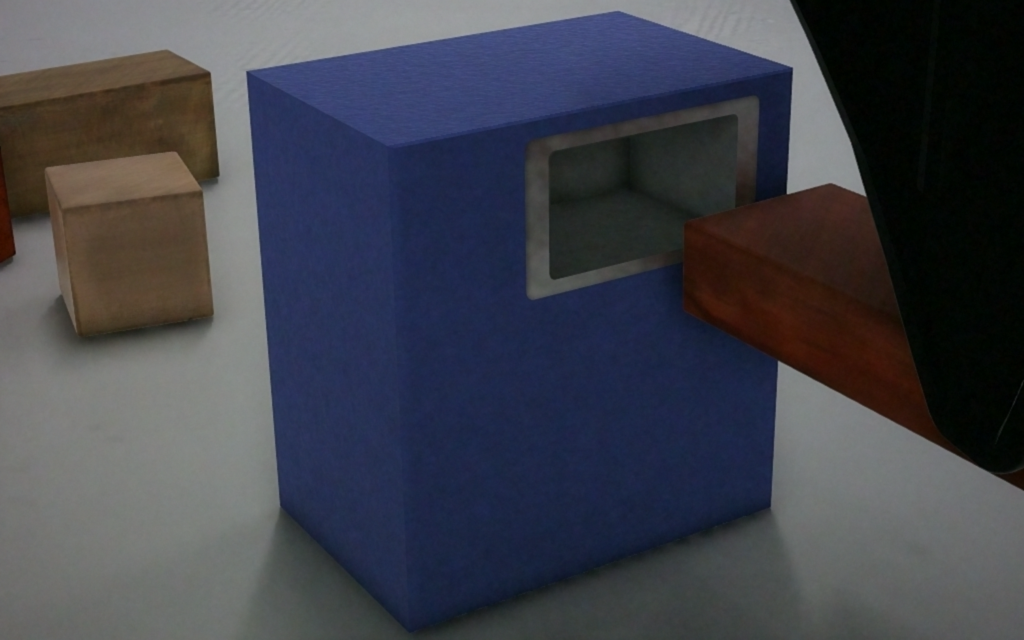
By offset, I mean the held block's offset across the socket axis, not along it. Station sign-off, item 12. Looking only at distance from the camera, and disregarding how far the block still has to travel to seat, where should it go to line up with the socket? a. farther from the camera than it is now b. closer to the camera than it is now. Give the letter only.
b
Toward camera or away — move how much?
19.4 mm toward the camera.
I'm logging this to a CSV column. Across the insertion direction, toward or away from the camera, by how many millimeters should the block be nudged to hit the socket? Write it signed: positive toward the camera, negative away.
19.4
